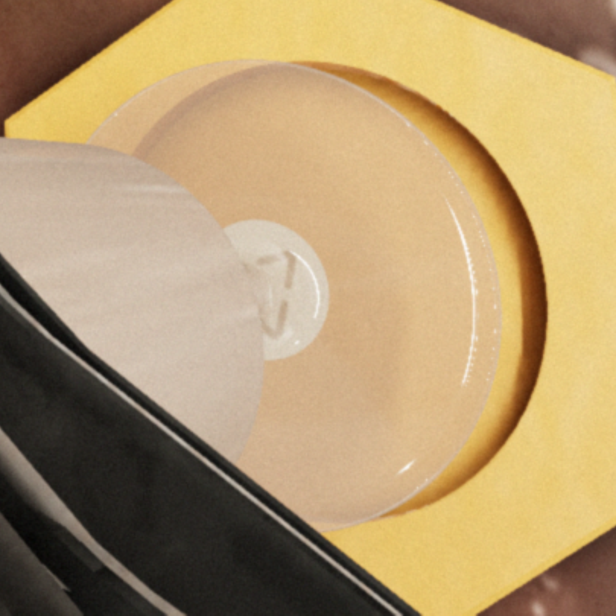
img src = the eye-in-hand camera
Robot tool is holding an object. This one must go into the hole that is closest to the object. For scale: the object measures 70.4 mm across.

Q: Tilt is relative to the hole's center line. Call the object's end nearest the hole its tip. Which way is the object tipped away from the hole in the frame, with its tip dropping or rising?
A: rising
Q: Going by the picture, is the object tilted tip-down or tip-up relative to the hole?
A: tip-up
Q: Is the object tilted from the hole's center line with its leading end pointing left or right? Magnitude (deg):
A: Right, 1 degree
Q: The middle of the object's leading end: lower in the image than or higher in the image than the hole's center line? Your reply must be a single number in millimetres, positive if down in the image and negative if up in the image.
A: 1.8
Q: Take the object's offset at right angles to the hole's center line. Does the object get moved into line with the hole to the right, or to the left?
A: right
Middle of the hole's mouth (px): (311, 283)
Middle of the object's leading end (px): (263, 288)
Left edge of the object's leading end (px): (47, 291)
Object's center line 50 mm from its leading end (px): (189, 307)
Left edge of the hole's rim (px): (98, 286)
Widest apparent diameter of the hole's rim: 476 px
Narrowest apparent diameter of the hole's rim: 434 px
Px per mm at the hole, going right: 6.0
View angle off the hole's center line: 10 degrees
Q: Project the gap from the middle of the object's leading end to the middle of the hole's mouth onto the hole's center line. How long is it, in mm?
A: Can't tell exactly from nearly end-on: roughly 2 to 38 mm. A look from the side would help.
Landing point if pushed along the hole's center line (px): (296, 294)
